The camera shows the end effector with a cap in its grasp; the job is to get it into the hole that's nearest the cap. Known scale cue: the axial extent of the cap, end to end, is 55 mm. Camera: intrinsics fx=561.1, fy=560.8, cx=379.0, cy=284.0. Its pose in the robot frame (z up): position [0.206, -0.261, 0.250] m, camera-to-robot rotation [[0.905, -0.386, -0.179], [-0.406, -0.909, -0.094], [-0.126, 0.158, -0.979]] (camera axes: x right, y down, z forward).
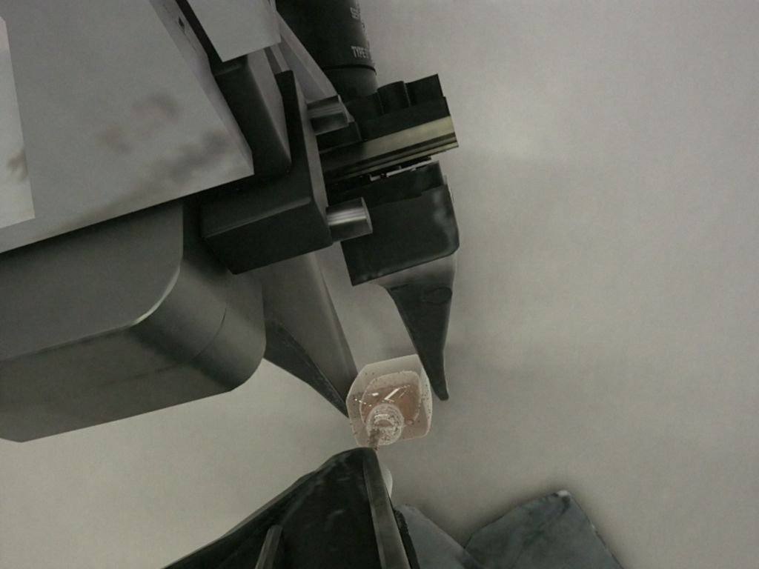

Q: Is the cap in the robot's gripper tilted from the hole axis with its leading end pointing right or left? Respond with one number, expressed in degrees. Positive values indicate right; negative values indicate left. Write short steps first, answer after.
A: Leading end at [377, 432]
10 mm back along its center line: [373, 449]
If it were straight, that would be at [372, 446]
The difference has a component of 1.5 px right
At about 3.41 px/mm, that's 1.5 / 3.41 = 0.4 mm
Its tail end leans asin(0.4 / 10) = 2° that way, so its leading end points left
Answer: -2
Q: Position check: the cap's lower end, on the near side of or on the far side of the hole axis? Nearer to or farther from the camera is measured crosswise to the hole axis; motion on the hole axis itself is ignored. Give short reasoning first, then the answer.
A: Leading end at [377, 432], hole at [383, 429]
Gap along the axis ≈ 1.3 mm
Pushed straight in, it lands at [377, 430]
Its miss has a component of 3.0 px to the far side
Scale that way ≈ 2.98 px/mm
Offset = 3.0 / 2.98 = 1.0 mm
Answer: Far side
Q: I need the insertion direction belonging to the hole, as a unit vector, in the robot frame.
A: [0.00, 0.00, -1.00]
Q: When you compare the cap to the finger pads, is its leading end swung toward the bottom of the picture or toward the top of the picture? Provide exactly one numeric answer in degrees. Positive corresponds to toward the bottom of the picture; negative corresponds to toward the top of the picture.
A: +1
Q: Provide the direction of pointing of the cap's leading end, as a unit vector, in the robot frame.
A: [0.03, 0.10, -0.99]
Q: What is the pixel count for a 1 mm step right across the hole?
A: 3.2
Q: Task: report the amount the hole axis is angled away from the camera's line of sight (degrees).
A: 25
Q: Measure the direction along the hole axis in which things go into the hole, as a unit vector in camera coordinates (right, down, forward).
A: [0.13, -0.16, 0.98]
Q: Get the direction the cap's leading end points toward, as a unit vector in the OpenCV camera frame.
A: [0.11, -0.26, 0.96]
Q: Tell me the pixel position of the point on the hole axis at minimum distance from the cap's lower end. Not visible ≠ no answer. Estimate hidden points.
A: [382, 431]
